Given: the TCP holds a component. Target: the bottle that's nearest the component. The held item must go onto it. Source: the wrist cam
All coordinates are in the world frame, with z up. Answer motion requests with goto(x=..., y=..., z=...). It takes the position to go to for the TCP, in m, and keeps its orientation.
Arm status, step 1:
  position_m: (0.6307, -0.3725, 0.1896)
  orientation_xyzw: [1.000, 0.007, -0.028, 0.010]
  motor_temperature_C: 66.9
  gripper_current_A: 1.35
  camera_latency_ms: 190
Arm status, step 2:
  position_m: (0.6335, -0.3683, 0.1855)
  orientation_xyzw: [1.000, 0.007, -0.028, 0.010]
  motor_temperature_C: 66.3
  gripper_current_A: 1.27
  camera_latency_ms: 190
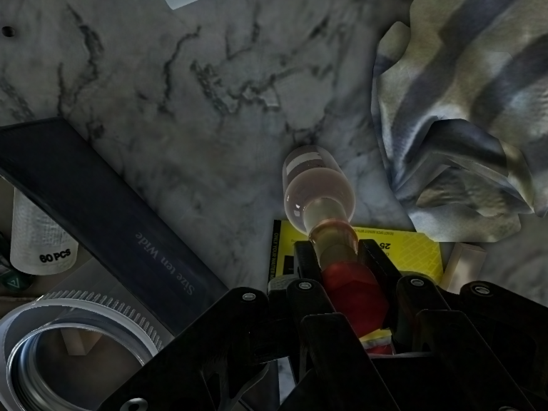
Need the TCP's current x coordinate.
0.6335
